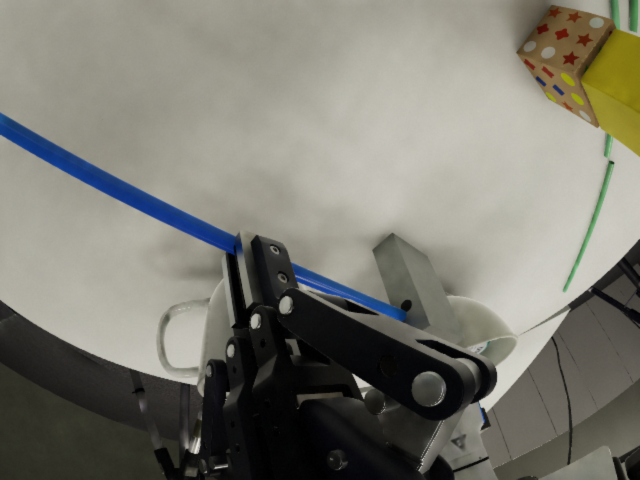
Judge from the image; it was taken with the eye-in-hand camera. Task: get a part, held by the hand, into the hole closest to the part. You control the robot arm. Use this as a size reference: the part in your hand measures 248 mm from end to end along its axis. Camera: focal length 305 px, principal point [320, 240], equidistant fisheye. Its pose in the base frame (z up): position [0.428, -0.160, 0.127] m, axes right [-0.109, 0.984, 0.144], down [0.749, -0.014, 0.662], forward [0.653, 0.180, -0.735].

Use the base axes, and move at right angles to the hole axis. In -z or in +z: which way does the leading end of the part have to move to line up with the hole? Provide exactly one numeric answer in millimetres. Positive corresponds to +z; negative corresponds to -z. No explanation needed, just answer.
-5.4

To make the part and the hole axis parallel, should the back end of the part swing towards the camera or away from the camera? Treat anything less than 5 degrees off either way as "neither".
neither

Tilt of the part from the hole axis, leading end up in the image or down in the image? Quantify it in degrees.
0 degrees

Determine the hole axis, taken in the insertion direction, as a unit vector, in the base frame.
[0.55, 0.84, 0.00]

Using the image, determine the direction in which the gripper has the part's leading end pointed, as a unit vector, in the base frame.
[0.56, 0.83, -0.01]

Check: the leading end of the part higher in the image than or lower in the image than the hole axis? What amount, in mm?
7.3 mm lower

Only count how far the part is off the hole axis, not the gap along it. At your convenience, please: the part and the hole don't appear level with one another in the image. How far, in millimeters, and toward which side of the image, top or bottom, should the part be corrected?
Toward the top, 7.3 mm

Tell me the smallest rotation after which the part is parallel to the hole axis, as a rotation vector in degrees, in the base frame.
[0, 0, 1]

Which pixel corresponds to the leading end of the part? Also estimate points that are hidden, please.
[402, 315]

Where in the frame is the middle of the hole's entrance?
[406, 305]

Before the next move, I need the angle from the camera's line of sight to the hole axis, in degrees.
39

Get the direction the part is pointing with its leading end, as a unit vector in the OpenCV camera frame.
[0.75, 0.40, 0.52]

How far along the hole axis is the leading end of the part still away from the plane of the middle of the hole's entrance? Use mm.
1.3 mm

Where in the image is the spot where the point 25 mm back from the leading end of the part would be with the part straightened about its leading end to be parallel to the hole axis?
[378, 306]

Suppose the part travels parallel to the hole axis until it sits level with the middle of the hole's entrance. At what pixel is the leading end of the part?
[403, 316]

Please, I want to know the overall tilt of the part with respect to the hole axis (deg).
1
